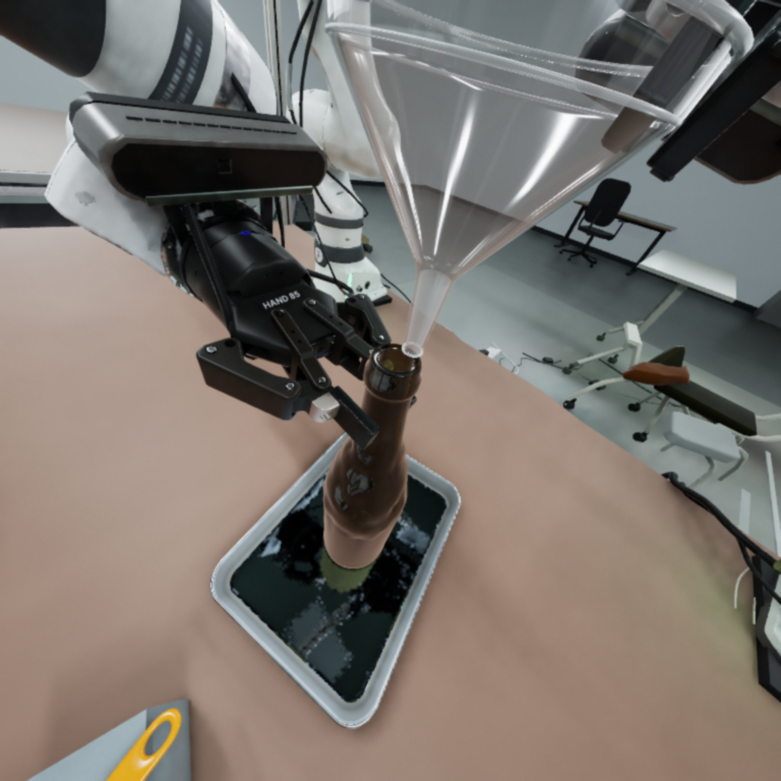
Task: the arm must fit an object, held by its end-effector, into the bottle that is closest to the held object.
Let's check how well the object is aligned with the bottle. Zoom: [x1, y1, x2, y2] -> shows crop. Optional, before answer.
[340, 270, 470, 400]
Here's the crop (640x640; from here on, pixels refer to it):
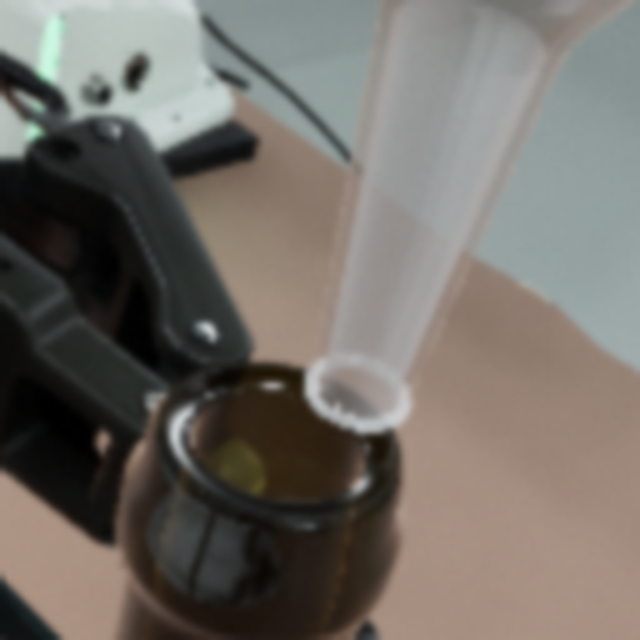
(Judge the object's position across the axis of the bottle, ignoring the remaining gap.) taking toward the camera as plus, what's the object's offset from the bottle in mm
-7.6 mm
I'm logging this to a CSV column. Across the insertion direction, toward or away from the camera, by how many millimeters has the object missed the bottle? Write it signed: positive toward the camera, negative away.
-7.6
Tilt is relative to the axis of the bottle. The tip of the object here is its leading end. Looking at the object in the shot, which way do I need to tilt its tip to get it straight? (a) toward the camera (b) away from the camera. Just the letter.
a
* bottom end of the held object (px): (356, 397)
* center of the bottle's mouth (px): (280, 437)
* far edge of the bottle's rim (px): (295, 386)
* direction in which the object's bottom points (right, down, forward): [-0.18, 0.64, 0.74]
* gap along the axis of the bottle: 0.24 cm
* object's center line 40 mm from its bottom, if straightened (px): (455, 47)
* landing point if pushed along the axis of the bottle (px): (351, 414)
